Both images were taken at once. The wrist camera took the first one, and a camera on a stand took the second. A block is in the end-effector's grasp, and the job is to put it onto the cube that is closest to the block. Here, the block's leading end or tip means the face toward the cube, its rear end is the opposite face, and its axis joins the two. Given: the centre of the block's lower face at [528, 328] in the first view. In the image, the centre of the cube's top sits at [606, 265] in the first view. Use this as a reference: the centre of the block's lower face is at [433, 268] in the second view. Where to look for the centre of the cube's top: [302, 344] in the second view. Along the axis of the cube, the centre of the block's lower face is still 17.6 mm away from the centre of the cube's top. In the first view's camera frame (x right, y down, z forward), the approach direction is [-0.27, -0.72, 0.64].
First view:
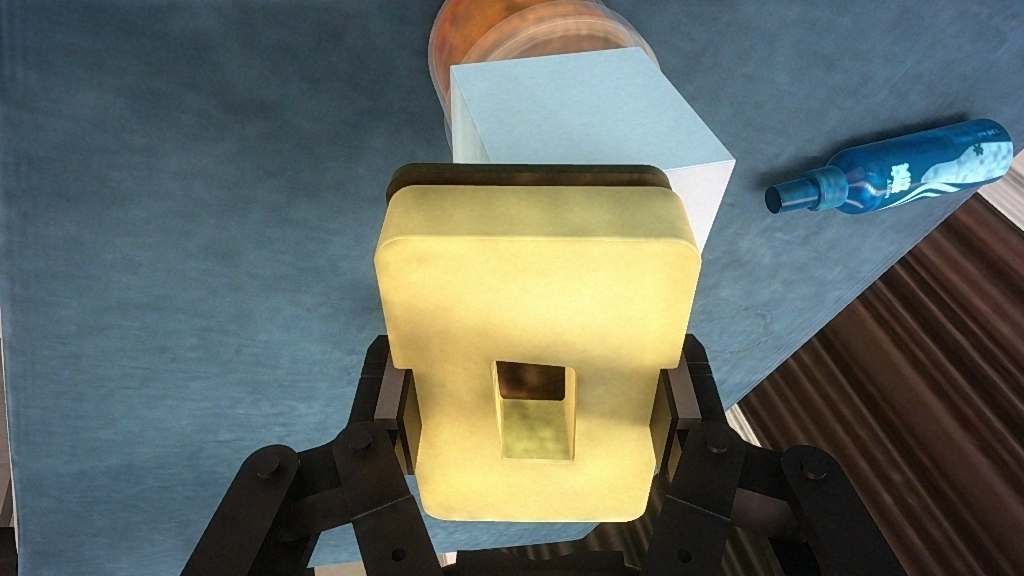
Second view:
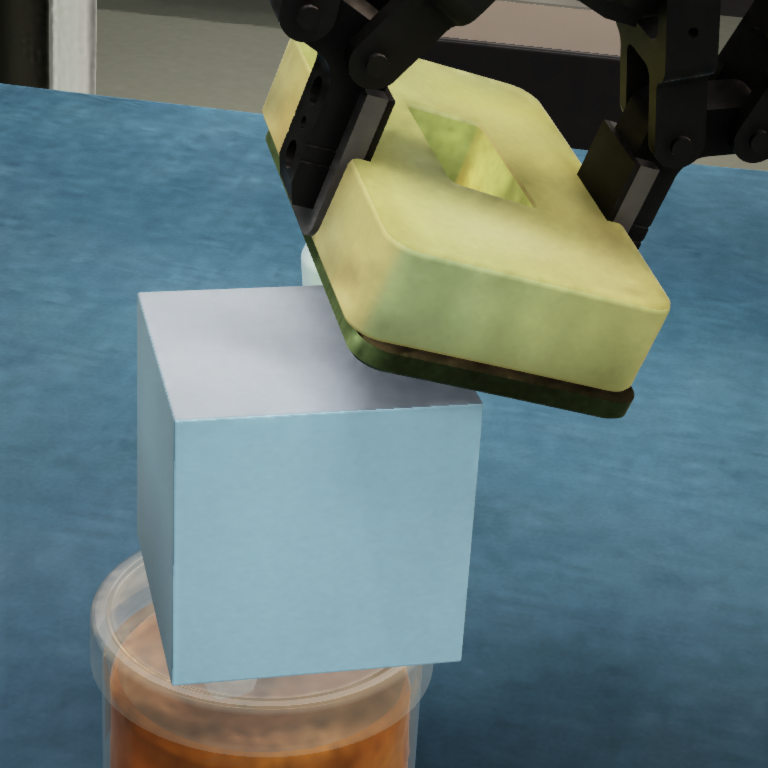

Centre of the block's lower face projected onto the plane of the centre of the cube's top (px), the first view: [512, 284]
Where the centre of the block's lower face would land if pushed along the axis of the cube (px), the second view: [428, 336]
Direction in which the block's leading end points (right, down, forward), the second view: [-0.36, 0.81, 0.47]
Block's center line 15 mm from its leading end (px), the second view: [457, 214]
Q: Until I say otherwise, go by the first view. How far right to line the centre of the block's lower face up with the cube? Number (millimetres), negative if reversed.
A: 29.2
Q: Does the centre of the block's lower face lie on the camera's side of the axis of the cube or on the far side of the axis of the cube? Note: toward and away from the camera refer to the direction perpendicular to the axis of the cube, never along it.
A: Camera's side
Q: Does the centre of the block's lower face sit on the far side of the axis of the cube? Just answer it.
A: No
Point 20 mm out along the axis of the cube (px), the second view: [305, 266]
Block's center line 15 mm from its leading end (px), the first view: [529, 366]
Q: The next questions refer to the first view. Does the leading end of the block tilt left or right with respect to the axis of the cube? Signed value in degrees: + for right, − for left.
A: 13
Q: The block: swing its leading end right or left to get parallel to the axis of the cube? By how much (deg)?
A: 13° left
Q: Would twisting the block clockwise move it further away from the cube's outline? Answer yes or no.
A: No
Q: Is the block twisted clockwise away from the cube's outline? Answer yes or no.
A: No
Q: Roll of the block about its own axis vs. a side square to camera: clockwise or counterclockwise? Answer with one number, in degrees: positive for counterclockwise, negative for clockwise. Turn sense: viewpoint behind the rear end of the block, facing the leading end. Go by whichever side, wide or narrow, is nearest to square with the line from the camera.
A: -1
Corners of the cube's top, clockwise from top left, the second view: [135, 291], [411, 280], [486, 403], [173, 420]
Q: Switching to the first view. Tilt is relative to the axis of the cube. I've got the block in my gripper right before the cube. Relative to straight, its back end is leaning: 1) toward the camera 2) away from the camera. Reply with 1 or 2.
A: 1
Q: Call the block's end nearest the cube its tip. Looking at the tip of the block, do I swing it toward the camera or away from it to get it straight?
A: Toward
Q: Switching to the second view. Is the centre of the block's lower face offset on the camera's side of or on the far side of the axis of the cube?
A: Far side
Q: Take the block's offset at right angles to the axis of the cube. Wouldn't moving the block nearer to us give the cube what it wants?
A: Yes
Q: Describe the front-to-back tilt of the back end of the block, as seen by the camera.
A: Leaning toward the camera
